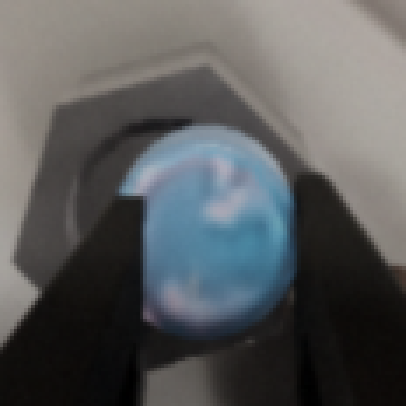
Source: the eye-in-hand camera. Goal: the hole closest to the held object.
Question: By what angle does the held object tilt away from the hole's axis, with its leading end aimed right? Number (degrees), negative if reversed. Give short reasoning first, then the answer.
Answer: Leading end at [206, 211]
10 mm back along its center line: [204, 235]
If it were straight, that would be at [205, 236]
The difference has a component of 1.4 px left
At about 9.82 px/mm, that's 1.4 / 9.82 = 0.1 mm
Its tail end leans asin(0.1 / 10) = 1° that way, so its leading end points right
Answer: 1
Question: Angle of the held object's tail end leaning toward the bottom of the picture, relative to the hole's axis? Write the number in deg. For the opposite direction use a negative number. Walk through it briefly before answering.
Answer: Leading end at [206, 211]
10 mm back along its center line: [204, 235]
If it were straight, that would be at [205, 236]
The difference has a component of 0.8 px toward the top of the picture
At about 10.11 px/mm, that's 0.8 / 10.11 = 0.1 mm
Its tail end leans asin(0.1 / 10) = 1° that way, so its leading end points toward the bottom of the picture
Answer: -1
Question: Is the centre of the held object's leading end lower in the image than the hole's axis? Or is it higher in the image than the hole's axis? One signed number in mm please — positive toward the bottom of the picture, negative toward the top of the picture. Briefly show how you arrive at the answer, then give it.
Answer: Leading end at [206, 211], hole at [166, 218]
Gap along the axis ≈ 5.0 mm
Pushed straight in, it lands at [206, 200]
Its miss has a component of 18.4 px toward the top of the picture
Scale that way ≈ 8.85 px/mm
Offset = 18.4 / 8.85 = 2.1 mm
Answer: -2.1
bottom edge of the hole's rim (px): [166, 323]
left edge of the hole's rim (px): [66, 219]
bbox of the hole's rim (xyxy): [66, 117, 266, 322]
